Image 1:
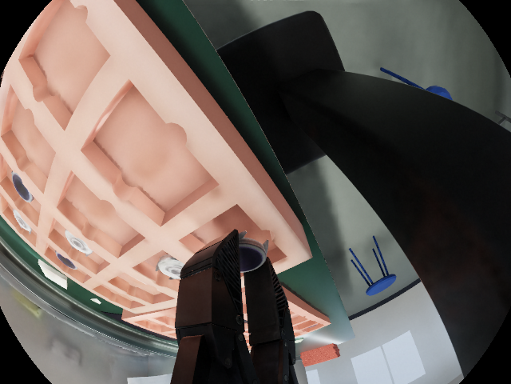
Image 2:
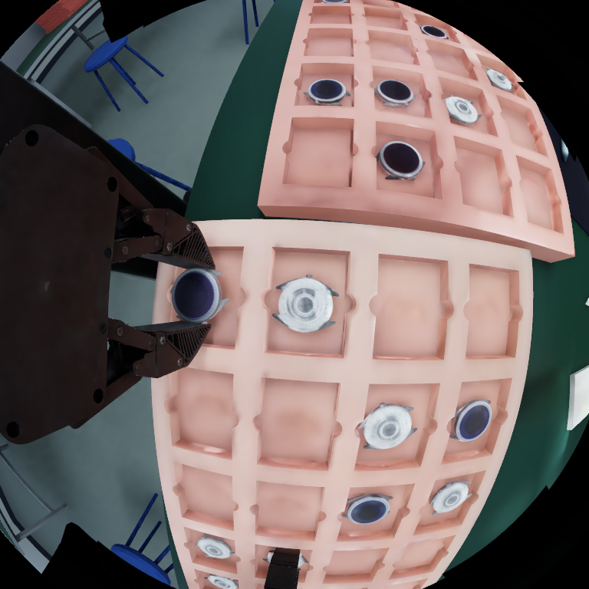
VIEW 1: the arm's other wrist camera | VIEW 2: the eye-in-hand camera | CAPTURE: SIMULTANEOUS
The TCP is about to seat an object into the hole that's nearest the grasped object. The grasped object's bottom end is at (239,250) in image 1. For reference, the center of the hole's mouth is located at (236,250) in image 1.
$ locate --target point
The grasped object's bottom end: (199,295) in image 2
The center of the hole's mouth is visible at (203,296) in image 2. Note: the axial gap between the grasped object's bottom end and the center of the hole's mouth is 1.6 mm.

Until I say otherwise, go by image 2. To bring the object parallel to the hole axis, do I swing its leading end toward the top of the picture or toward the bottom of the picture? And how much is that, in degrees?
Down, 1 degree

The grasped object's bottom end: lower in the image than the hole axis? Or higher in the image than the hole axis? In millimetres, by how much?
Higher, 0.1 mm

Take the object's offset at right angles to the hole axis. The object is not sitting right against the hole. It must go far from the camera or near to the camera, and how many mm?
Near to the camera, by 3.1 mm.

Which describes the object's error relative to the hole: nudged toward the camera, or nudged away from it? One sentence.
It's nudged away from the camera.

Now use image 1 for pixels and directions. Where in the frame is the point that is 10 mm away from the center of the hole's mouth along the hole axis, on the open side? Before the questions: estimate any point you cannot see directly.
(237,260)

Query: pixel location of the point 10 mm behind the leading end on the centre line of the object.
(240,260)

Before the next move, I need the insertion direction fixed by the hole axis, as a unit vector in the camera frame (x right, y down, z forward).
[-0.11, -0.59, 0.80]

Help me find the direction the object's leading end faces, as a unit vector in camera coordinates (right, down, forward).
[-0.11, -0.58, 0.81]

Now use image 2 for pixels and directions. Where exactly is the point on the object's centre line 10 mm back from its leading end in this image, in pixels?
(193,295)

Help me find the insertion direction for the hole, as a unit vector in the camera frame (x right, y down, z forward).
[0.10, 0.05, 0.99]

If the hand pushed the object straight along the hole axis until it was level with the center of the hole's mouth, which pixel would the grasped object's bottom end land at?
(200,295)

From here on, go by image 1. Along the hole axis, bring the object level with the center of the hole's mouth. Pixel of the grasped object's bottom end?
(239,249)
